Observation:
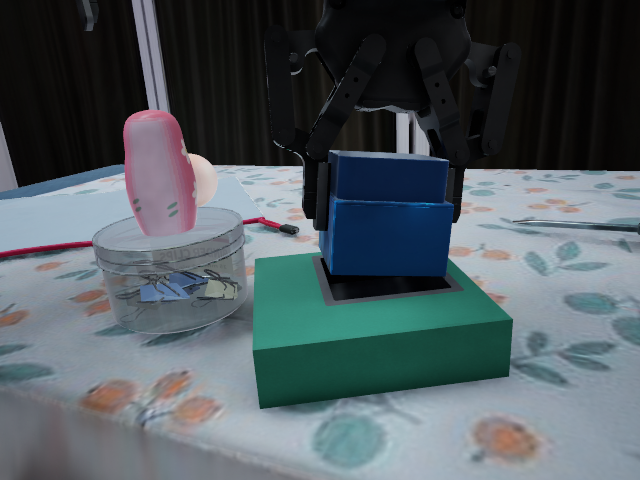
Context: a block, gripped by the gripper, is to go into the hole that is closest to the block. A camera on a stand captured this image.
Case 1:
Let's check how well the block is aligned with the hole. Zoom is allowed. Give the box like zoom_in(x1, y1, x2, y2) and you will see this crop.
zoom_in(280, 80, 540, 340)
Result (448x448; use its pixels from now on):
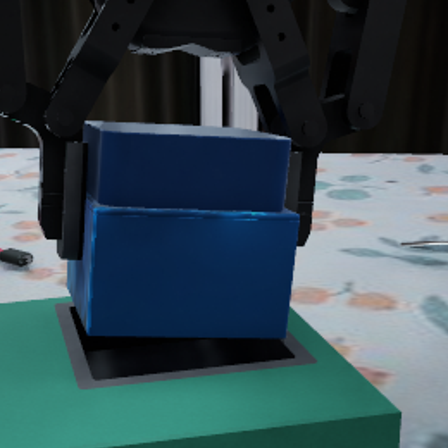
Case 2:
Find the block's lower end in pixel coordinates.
(166, 309)
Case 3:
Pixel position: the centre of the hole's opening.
(171, 330)
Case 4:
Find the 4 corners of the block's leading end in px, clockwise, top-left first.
(65, 285), (228, 288), (287, 338), (87, 336)
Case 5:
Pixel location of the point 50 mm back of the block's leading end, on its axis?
(177, 162)
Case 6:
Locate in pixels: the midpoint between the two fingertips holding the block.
(171, 253)
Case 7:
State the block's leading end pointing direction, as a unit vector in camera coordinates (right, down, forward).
[-0.05, 0.97, 0.23]
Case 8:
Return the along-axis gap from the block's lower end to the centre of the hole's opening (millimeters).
7 mm
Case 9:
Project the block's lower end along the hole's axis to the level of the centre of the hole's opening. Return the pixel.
(166, 327)
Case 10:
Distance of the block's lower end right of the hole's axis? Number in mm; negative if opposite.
-2
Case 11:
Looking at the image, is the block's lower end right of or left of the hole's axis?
left
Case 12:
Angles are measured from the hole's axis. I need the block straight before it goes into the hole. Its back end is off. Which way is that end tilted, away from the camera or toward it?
Away from the camera.
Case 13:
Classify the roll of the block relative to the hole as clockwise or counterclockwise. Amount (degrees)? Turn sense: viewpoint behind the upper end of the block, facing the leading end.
clockwise, 1°
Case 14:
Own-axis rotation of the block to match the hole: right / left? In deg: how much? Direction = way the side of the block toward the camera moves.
right, 1°
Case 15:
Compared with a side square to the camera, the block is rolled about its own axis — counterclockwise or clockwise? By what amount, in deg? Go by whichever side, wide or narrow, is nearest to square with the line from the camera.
counterclockwise, 14°
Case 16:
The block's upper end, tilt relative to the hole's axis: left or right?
right
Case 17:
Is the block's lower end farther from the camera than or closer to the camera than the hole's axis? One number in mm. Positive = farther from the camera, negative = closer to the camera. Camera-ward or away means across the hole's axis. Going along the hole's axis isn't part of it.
2
